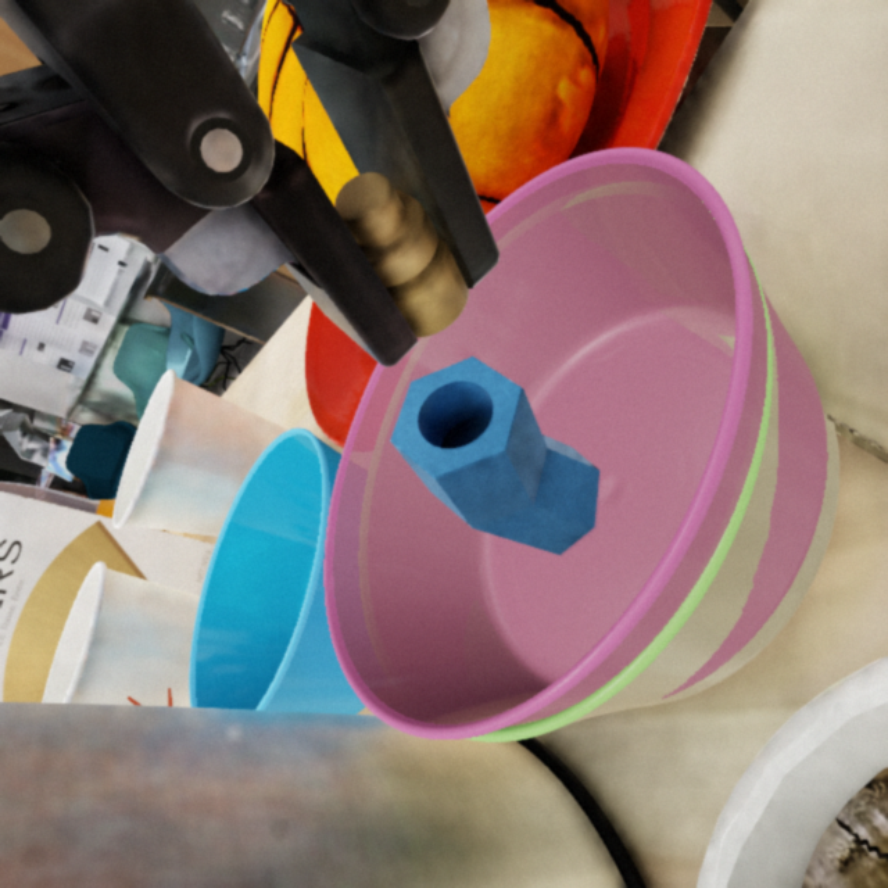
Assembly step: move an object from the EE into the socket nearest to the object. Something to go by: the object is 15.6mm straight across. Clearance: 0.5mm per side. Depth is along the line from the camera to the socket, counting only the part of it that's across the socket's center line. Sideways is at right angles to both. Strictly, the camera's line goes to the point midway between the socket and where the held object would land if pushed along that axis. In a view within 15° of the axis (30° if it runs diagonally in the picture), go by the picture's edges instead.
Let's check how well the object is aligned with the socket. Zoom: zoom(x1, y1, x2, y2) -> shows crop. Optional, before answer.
zoom(220, 120, 660, 560)
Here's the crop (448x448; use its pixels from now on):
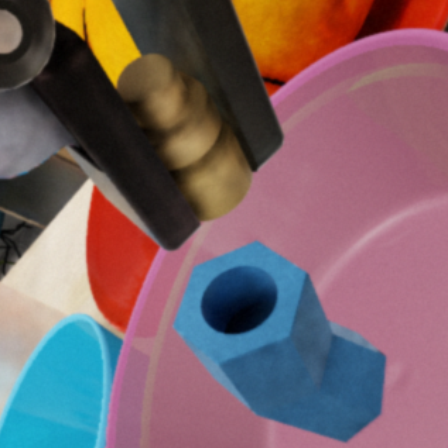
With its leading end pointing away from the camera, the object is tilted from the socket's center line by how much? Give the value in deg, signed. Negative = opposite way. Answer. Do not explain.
5
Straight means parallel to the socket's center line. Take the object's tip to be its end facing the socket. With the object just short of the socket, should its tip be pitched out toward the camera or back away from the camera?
Out toward the camera
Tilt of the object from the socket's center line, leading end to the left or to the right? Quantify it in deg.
right, 2 deg
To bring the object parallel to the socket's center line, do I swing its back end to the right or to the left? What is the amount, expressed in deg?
right, 2 deg
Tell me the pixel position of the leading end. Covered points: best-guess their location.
[209, 183]
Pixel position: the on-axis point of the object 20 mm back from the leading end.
[157, 97]
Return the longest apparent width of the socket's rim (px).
80 px
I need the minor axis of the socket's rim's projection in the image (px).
64 px
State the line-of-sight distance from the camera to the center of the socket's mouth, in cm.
13.5 cm
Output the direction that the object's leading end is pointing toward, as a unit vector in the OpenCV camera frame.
[0.33, 0.40, 0.86]
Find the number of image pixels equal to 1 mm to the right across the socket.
4.9
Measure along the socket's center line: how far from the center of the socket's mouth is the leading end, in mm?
32.3 mm
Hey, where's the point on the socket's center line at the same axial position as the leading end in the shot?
[177, 196]
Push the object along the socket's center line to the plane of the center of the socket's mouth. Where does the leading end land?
[264, 289]
